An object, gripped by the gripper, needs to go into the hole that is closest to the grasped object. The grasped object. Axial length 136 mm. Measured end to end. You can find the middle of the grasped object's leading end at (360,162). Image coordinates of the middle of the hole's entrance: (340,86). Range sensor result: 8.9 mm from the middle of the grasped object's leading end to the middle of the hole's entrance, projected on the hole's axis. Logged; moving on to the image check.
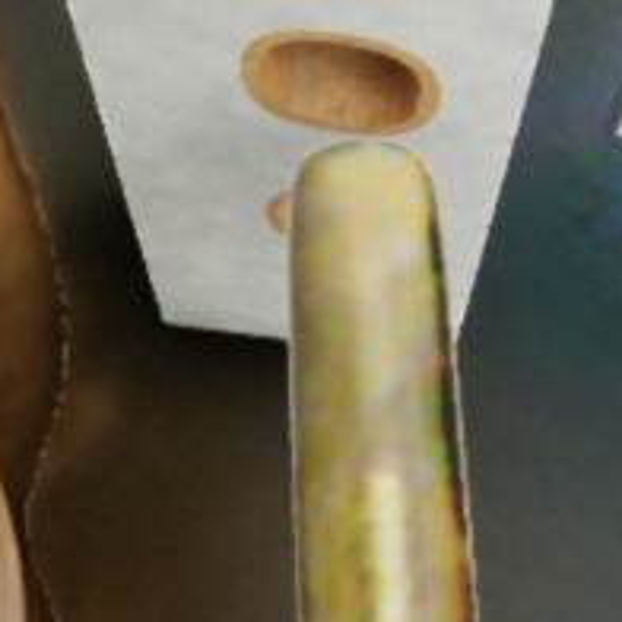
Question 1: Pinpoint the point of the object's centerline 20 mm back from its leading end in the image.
(374,402)
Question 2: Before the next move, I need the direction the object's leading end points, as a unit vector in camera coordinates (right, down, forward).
[-0.06, -0.99, 0.14]
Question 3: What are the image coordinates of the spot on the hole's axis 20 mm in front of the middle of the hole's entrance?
(313,310)
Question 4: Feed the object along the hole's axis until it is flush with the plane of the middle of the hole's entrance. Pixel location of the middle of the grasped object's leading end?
(372,60)
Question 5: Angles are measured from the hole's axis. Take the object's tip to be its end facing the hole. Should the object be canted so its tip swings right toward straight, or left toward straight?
Right
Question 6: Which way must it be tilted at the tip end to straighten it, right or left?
right
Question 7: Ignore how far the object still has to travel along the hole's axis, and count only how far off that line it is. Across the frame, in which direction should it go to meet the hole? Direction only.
left
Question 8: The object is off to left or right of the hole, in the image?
Right
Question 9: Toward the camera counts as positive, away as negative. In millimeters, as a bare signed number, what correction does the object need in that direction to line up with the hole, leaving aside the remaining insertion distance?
-4
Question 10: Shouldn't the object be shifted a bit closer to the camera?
No
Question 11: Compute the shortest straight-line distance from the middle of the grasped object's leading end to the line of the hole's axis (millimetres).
5
